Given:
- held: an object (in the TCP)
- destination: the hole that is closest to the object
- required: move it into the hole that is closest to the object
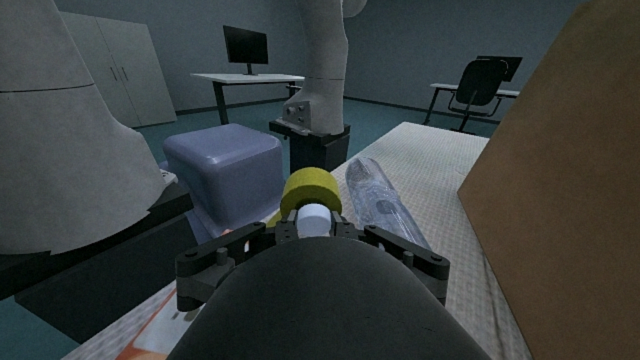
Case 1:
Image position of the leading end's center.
(314, 214)
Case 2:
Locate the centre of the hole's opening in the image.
(311, 210)
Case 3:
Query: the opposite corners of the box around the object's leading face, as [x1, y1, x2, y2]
[297, 202, 330, 224]
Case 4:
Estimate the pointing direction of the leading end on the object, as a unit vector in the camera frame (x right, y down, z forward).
[-0.02, -0.63, 0.78]
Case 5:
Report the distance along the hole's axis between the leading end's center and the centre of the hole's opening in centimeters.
0.74 cm
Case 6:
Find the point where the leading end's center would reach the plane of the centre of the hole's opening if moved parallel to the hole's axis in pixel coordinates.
(314, 209)
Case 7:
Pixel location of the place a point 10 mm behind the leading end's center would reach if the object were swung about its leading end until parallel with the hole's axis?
(313, 221)
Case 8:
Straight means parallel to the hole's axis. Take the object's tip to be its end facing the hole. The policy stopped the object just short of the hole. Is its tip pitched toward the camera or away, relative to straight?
Its tip is pitched toward the camera.
